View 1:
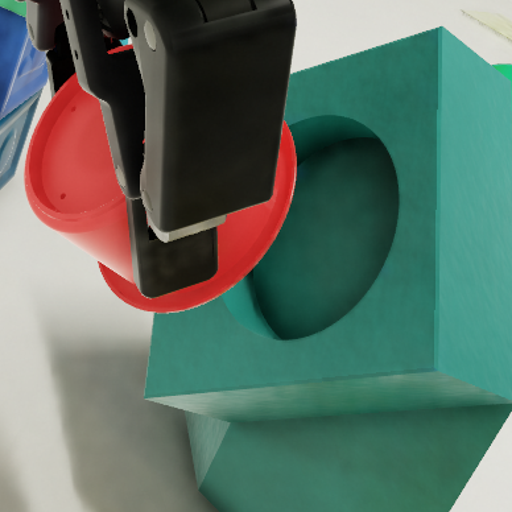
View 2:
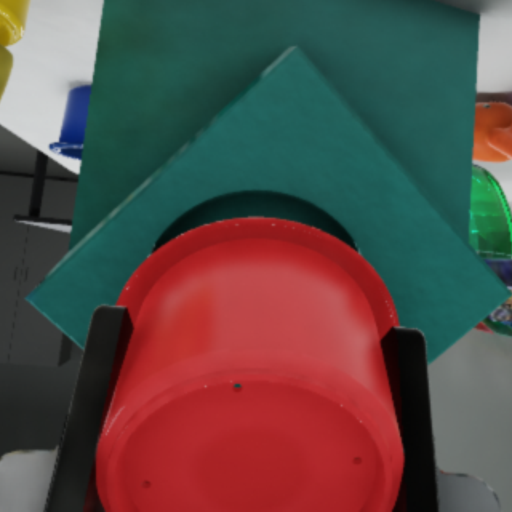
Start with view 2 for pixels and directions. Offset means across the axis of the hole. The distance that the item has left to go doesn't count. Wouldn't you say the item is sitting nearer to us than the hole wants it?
Yes

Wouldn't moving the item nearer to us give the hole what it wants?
No

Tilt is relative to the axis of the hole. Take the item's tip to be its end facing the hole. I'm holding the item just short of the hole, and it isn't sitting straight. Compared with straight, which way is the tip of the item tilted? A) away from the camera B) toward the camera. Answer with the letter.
B

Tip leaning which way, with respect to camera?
Toward the camera.

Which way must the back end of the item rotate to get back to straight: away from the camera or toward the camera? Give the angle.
Toward the camera, 9°
